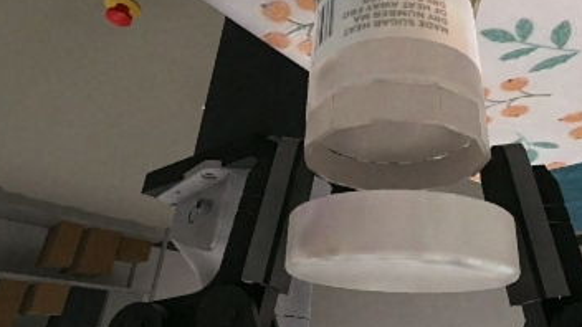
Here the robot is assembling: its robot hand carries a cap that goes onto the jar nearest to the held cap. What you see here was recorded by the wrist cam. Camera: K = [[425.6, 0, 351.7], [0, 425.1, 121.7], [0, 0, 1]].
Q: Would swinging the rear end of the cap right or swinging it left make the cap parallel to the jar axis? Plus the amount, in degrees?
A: right, 1 degree
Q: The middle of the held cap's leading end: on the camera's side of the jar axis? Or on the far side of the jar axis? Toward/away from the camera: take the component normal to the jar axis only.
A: far side
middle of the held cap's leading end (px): x=398, y=225
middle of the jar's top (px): x=395, y=162
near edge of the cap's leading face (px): x=398, y=188
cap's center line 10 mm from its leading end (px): x=399, y=266
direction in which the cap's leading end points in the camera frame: [0.04, -0.88, 0.47]
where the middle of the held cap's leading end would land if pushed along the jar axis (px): x=397, y=167
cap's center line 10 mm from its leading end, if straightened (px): x=399, y=266
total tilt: 1 degree
